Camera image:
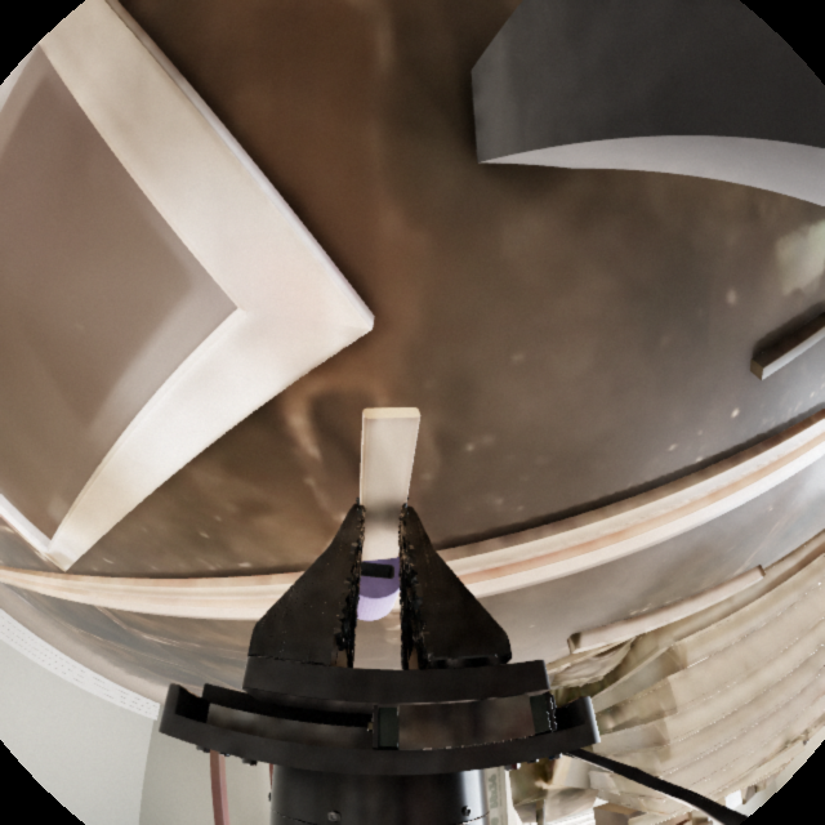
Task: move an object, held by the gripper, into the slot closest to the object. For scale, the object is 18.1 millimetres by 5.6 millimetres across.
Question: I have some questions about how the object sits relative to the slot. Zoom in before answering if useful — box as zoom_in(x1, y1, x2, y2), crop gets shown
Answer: zoom_in(330, 430, 510, 610)
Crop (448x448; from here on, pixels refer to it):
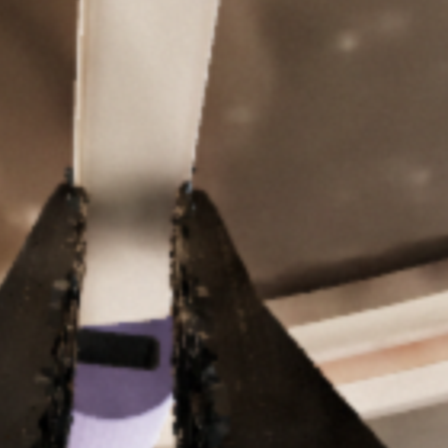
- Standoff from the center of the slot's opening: 20.5 mm
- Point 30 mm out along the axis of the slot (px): [127, 270]
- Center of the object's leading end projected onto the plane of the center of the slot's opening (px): [106, 360]

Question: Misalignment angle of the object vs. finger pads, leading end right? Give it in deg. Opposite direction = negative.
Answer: -1

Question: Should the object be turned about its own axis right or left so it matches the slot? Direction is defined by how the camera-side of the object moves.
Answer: Left

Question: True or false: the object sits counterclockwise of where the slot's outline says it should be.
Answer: True.

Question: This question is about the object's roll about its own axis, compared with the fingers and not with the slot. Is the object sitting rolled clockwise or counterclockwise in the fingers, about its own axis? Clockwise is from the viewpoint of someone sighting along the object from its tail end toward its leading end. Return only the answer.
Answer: Counterclockwise

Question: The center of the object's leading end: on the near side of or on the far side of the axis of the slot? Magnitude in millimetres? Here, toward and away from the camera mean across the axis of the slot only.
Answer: Near side, 2.8 mm

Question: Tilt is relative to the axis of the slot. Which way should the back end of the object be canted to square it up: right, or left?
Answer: It should be canted right.

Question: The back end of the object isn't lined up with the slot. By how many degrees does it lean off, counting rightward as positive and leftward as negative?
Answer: -5°
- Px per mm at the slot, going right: 4.8
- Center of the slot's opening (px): [107, 348]
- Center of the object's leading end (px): [119, 310]
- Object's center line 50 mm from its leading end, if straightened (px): [165, 134]
